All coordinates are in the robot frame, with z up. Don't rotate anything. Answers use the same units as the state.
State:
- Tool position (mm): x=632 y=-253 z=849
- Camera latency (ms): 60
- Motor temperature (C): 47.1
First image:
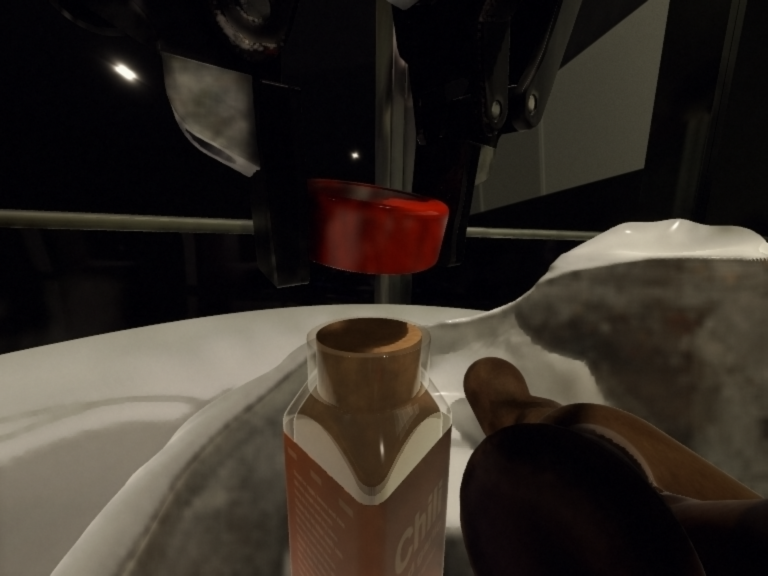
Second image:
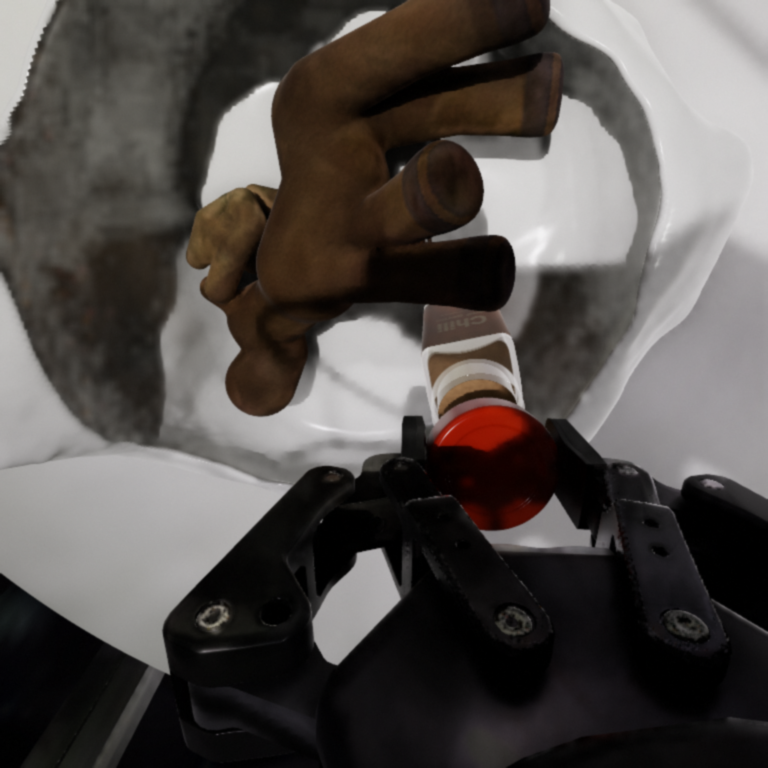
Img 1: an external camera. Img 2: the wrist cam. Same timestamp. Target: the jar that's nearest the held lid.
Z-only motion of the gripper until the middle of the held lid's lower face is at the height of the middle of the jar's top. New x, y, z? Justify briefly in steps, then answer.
Now at x=632 y=-253 z=849
Move by x=0 y=0 z=-27
x: 632 + 0 = 632
y: -253 + 0 = -253
z: 849 - 27 = 822
Answer: x=632 y=-253 z=822
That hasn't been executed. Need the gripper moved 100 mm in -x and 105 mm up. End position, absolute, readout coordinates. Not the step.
x=532 y=-253 z=954
